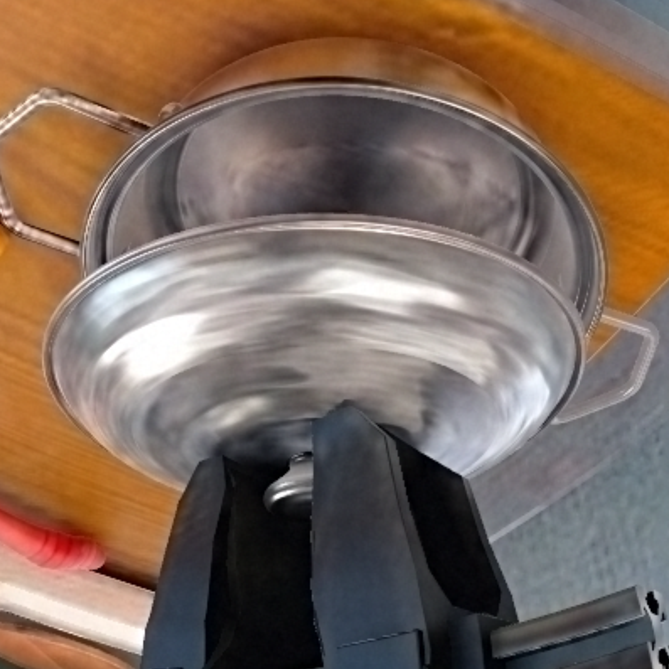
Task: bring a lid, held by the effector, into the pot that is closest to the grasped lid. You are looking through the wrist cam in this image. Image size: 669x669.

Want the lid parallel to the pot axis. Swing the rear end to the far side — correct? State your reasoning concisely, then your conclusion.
If it were straight, the lid would be seen about 53° from end-on
It's seen about 60° from end-on
Its rear end leans 60 - 53 = 7° to the far side, so its leading end points to the near side
Answer: No
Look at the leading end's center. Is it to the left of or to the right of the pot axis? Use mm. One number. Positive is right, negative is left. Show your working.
Leading end at (317, 387), pot at (340, 312)
Gap along the axis ≈ 14.6 mm
Pushed straight in, it lands at (323, 326)
Its miss has a component of 15.5 px left
Scale that way ≈ 5.32 px/mm
Offset = 15.5 / 5.32 = 2.9 mm
Answer: -2.9
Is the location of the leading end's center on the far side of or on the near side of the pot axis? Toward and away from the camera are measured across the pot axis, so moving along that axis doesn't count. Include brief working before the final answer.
Leading end at (317, 387), pot at (340, 312)
Gap along the axis ≈ 14.6 mm
Pushed straight in, it lands at (323, 326)
Its miss has a component of 15.2 px to the far side
Scale that way ≈ 3.51 px/mm
Offset = 15.2 / 3.51 = 4.3 mm
Answer: Far side
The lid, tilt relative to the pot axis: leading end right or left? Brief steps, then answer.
Leading end at (317, 387)
10 mm back along its center line: (317, 436)
If it were straight, that would be at (312, 433)
The difference has a component of 5.8 px right
At about 5.93 px/mm, that's 5.8 / 5.93 = 1.0 mm
Its rear end leans asin(1.0 / 10) = 6° that way, so its leading end points left
Answer: Left
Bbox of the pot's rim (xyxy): [87, 90, 597, 450]
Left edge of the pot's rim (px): (89, 284)
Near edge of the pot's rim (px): (361, 89)
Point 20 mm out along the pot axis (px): (333, 398)
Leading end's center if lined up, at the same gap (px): (335, 373)
